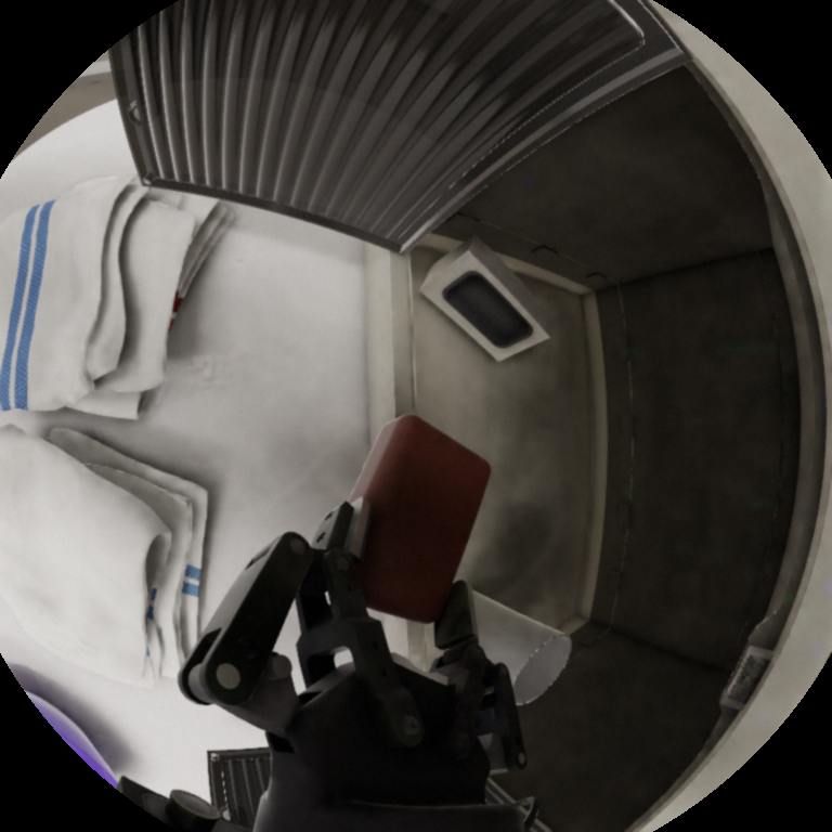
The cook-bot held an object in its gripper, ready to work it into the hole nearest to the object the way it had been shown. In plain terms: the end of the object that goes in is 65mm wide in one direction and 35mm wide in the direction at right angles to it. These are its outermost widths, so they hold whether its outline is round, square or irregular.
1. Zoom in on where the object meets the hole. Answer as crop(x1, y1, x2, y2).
crop(240, 260, 740, 760)
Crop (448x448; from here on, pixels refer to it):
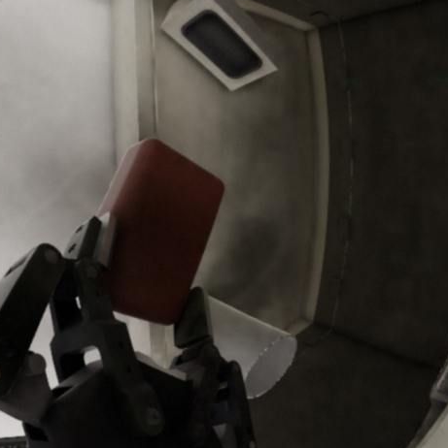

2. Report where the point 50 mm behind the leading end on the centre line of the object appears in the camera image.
(151, 234)

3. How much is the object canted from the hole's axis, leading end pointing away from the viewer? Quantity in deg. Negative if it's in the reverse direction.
-5

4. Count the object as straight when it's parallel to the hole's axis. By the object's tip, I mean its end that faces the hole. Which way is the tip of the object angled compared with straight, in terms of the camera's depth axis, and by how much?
Toward the camera, 5°

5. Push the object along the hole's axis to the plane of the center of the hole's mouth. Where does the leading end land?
(215, 50)

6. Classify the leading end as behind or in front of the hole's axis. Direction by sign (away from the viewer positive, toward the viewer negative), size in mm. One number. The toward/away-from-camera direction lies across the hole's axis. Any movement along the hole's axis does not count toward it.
6

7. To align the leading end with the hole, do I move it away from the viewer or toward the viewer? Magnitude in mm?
Toward, 6 mm

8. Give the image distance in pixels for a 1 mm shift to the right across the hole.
1.2

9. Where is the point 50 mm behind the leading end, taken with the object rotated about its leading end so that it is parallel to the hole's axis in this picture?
(154, 234)

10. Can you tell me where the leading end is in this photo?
(179, 162)

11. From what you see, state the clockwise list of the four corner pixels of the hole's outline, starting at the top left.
(180, 31), (210, 9), (263, 63), (231, 79)

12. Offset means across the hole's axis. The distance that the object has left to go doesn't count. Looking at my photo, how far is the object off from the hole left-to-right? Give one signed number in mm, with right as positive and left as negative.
-5 mm

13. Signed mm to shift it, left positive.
-5 mm

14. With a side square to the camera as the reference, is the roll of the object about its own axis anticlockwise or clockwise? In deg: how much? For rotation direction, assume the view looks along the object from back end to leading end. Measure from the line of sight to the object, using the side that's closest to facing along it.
Clockwise, 28°

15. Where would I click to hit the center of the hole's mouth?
(222, 46)

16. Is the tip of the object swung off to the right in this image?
Yes.

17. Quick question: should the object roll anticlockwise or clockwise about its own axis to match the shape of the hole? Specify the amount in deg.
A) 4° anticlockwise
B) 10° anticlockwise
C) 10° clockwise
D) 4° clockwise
D

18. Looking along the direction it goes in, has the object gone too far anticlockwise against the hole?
Yes
